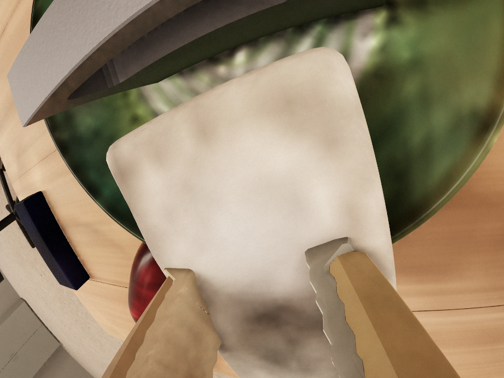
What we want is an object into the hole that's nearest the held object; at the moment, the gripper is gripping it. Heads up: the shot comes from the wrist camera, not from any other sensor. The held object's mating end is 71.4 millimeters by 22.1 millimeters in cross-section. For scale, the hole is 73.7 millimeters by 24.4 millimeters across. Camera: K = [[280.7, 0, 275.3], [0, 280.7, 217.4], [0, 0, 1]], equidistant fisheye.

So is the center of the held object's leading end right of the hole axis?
Yes
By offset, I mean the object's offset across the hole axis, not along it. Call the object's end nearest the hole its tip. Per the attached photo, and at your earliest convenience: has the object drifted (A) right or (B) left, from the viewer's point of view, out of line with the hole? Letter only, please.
A
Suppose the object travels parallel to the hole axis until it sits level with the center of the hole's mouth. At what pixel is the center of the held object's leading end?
[185, 34]
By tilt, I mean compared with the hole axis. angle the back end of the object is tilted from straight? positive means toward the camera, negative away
+7°
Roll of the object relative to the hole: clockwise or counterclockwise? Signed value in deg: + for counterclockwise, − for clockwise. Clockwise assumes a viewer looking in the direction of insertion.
-8
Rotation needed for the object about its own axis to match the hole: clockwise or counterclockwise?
Counterclockwise
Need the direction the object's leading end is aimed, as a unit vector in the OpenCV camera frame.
[-0.34, -0.88, -0.34]
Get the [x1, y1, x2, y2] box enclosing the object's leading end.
[109, 43, 331, 142]
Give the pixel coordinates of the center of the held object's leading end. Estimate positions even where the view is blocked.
[205, 93]
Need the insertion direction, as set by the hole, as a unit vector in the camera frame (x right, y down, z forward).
[-0.28, -0.85, -0.44]
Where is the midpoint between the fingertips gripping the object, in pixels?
[275, 253]
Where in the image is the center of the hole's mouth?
[161, 43]
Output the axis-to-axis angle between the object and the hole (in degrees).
7 deg
